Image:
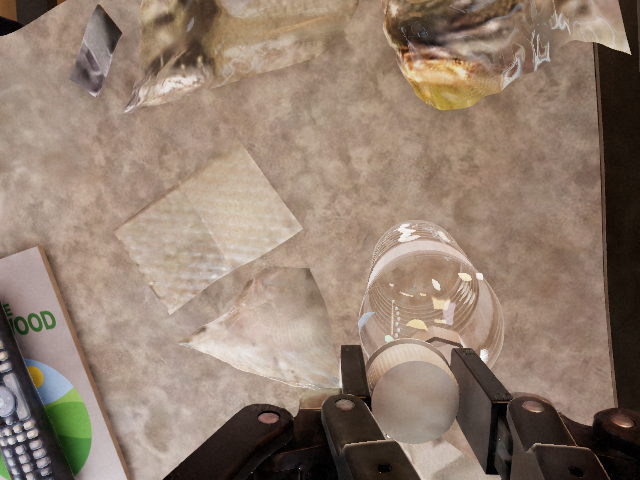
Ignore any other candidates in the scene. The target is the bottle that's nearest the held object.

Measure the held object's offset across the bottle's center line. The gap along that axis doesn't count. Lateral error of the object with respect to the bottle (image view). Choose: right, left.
Left
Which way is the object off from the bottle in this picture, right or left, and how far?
Left, 12 mm
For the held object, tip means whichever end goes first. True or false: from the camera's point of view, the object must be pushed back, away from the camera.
True
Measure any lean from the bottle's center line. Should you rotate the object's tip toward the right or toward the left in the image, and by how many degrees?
Toward the right, 9°
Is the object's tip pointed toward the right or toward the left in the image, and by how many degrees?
Toward the left, 9°
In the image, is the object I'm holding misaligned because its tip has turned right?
No
